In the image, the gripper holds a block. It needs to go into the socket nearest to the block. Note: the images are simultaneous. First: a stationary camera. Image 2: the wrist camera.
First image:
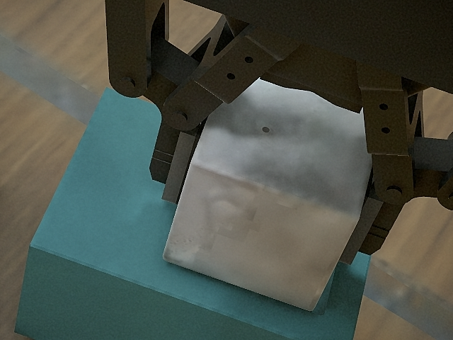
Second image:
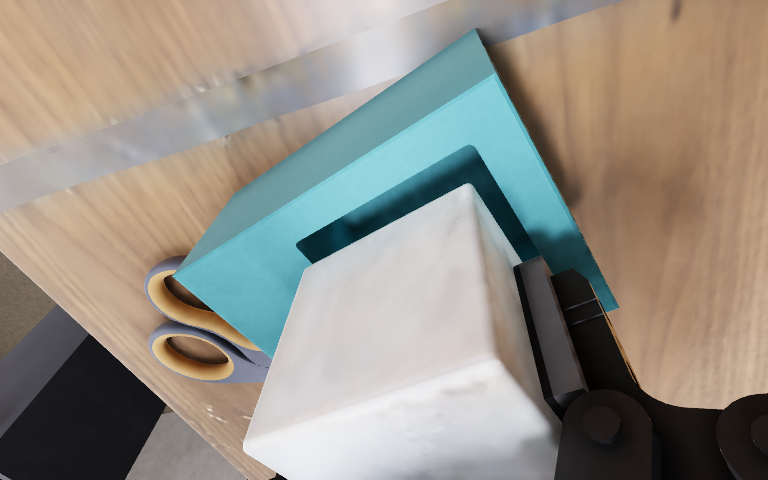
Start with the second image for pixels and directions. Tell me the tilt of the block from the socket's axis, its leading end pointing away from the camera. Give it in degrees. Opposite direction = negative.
-1.3

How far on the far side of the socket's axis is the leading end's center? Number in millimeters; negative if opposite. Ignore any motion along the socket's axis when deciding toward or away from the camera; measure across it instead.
+5.1

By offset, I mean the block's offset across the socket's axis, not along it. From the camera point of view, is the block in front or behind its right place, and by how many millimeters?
Behind, 5.1 mm

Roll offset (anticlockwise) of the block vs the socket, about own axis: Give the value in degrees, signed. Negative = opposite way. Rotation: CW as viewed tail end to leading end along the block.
-0.1
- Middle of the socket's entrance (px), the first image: (262,226)
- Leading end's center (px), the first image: (255,227)
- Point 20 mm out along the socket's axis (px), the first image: (277,191)
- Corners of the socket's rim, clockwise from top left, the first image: (207,144), (353,195), (323,316), (163,259)
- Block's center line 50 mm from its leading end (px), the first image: (291,135)
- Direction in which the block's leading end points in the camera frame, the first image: [-0.21, 0.62, 0.75]
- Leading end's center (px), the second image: (431,291)
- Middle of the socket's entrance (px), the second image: (430,270)
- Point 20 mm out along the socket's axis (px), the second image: (431,321)
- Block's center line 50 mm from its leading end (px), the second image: (433,466)
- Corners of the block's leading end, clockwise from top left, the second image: (303,267), (470,178), (557,314), (405,368)
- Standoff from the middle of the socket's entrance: 3.2 mm
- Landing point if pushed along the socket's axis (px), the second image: (431,283)
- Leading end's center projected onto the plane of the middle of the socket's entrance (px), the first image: (253,233)

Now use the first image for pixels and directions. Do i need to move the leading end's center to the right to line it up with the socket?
Yes

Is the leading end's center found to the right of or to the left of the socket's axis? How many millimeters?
Left, 2.2 mm
